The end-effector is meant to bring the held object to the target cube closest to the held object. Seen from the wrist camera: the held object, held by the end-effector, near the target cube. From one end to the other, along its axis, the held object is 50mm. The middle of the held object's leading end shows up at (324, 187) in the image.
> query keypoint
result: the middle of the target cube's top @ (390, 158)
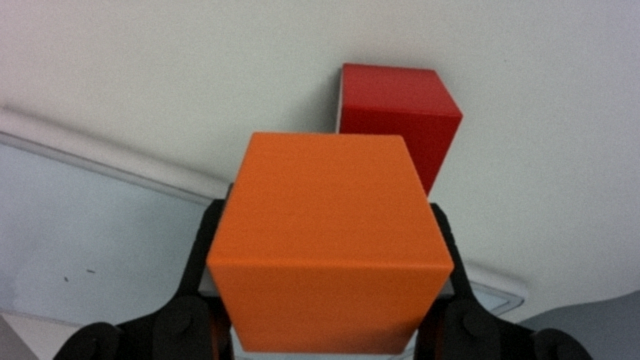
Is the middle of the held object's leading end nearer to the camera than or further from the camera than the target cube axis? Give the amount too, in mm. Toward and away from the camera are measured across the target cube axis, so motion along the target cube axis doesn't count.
Nearer, 8.8 mm
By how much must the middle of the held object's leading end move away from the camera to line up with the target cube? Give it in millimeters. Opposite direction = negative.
+8.8
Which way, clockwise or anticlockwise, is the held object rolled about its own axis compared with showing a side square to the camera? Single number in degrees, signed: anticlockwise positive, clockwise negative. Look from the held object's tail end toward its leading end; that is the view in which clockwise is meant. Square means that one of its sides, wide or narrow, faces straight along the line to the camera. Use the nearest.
-2
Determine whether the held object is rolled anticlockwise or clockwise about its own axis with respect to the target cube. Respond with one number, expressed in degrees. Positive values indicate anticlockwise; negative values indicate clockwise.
+2
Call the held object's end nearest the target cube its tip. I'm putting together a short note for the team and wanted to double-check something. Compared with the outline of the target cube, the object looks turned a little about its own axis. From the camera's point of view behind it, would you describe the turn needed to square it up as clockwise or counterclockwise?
Clockwise
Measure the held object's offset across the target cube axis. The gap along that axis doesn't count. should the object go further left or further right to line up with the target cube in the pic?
further right
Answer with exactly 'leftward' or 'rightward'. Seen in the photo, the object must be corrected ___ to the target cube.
rightward
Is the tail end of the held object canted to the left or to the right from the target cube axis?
Right
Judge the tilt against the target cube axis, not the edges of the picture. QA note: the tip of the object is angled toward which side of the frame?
Left
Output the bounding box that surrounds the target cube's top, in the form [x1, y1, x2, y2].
[332, 105, 465, 200]
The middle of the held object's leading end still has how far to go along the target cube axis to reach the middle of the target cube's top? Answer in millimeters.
26.5 mm
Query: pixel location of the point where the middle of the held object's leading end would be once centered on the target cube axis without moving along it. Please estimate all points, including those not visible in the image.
(398, 199)
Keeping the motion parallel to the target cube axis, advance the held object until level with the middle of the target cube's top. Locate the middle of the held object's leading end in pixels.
(328, 148)
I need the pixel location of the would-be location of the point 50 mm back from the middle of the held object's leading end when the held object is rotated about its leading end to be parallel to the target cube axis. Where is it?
(314, 321)
